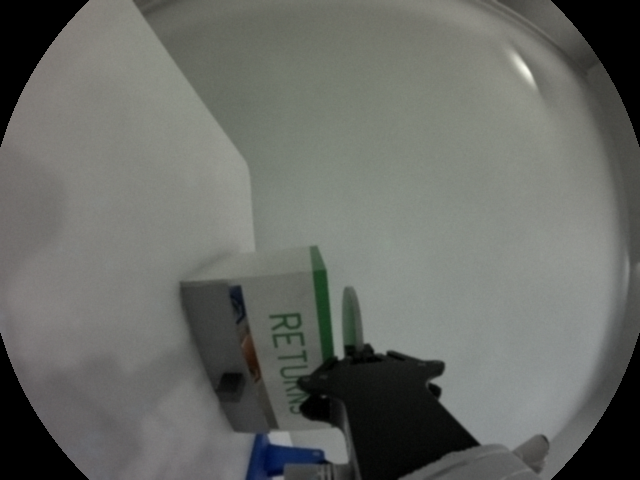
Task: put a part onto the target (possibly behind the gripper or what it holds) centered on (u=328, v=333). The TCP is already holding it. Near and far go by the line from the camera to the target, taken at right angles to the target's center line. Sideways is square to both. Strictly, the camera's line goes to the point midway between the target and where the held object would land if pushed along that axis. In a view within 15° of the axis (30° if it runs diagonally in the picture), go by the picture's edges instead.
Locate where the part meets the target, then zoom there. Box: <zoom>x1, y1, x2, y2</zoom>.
<zoom>180, 140, 520, 480</zoom>
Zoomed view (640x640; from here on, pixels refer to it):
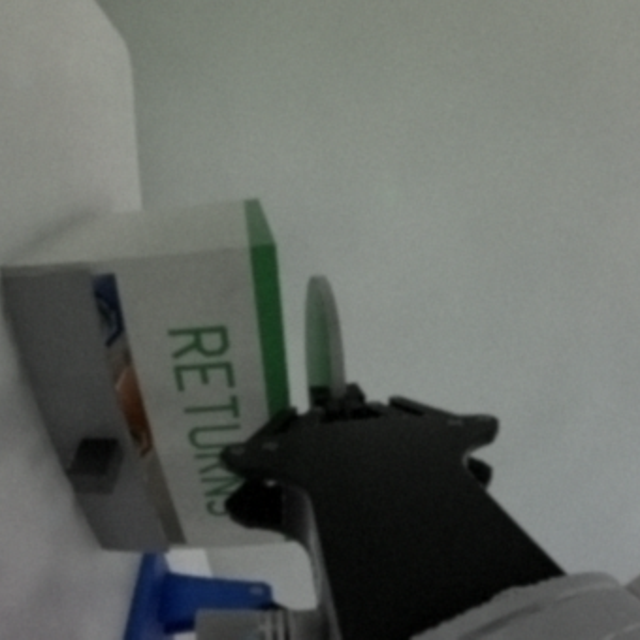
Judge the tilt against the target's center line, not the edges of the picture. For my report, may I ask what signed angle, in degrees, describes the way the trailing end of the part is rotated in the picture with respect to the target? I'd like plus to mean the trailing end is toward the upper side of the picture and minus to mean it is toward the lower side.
-4°
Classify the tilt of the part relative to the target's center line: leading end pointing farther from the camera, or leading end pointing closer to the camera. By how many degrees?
0°
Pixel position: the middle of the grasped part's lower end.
(315, 371)
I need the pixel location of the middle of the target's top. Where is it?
(279, 363)
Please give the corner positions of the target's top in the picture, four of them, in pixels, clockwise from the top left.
(258, 197), (276, 242), (303, 541), (281, 418)
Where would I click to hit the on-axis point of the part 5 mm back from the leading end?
(325, 370)
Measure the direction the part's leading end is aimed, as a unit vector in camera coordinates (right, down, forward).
[-1.00, 0.04, -0.02]
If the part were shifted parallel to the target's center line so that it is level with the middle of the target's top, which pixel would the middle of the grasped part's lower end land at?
(282, 376)
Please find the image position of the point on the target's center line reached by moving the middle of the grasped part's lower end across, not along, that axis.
(311, 359)
